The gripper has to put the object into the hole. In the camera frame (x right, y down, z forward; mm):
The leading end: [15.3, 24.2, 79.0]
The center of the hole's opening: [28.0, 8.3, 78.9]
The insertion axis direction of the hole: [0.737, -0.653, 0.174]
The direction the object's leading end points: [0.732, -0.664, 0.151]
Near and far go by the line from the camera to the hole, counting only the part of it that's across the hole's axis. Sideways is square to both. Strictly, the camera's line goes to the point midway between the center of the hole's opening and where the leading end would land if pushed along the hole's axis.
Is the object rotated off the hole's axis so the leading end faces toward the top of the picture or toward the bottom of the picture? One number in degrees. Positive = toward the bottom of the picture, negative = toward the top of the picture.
-0.2
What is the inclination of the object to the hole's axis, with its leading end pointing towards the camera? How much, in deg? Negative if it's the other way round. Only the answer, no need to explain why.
1.5
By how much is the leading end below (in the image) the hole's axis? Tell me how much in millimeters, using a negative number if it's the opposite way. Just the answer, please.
2.1
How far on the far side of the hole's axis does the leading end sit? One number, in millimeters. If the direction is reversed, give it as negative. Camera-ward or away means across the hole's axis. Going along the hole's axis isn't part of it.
4.5
